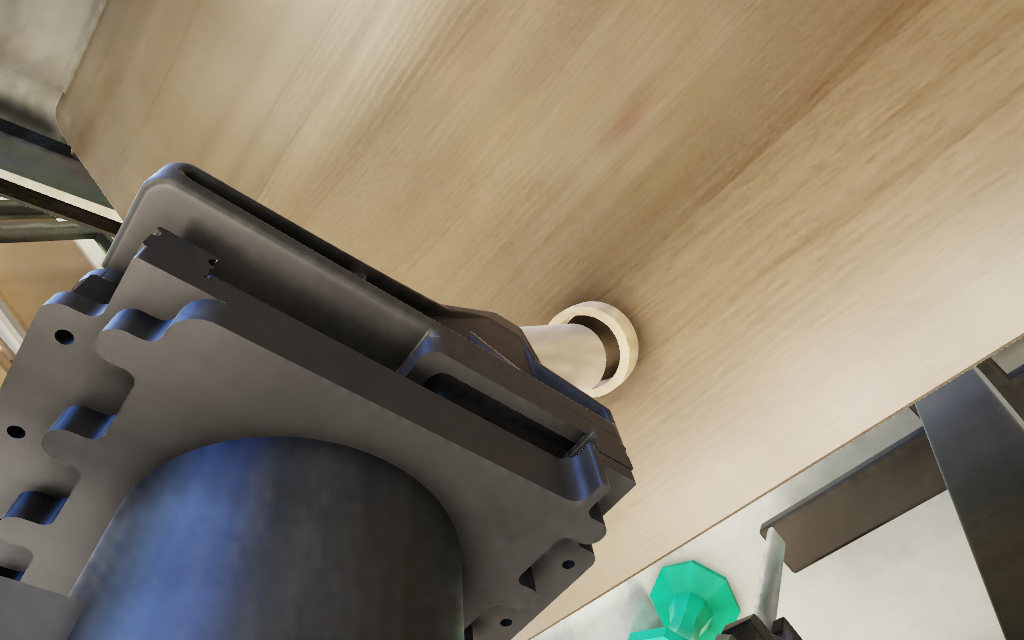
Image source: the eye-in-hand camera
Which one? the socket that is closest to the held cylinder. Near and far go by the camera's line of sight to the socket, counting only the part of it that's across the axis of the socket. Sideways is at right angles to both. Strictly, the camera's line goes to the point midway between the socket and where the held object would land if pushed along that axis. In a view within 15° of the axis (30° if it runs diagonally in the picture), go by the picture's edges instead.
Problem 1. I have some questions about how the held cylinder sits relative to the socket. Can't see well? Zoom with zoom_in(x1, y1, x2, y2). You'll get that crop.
zoom_in(520, 270, 660, 410)
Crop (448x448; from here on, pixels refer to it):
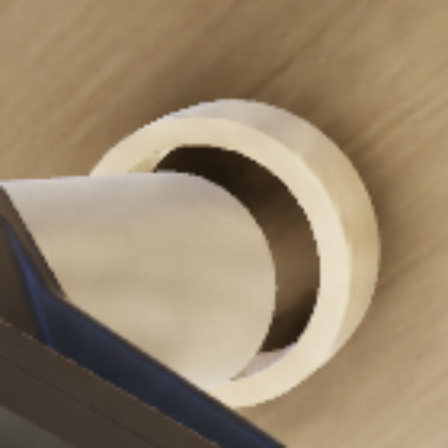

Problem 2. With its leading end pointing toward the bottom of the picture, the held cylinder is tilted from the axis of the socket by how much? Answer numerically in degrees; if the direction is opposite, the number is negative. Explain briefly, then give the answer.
Leading end at (171, 283)
20 mm back along its center line: (106, 296)
If it were straight, that would be at (111, 320)
The difference has a component of 23.6 px toward the top of the picture
At about 8.24 px/mm, that's 23.6 / 8.24 = 2.9 mm
Its back end leans asin(2.9 / 20) = 8° that way, so its leading end points toward the bottom of the picture
=> +8
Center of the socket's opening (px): (204, 264)
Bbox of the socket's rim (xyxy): [93, 145, 320, 380]
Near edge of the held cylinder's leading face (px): (262, 228)
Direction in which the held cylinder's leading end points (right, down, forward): [0.48, -0.02, 0.88]
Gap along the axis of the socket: 11.9 mm
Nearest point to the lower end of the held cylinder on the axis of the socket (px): (172, 283)
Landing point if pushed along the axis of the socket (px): (203, 264)
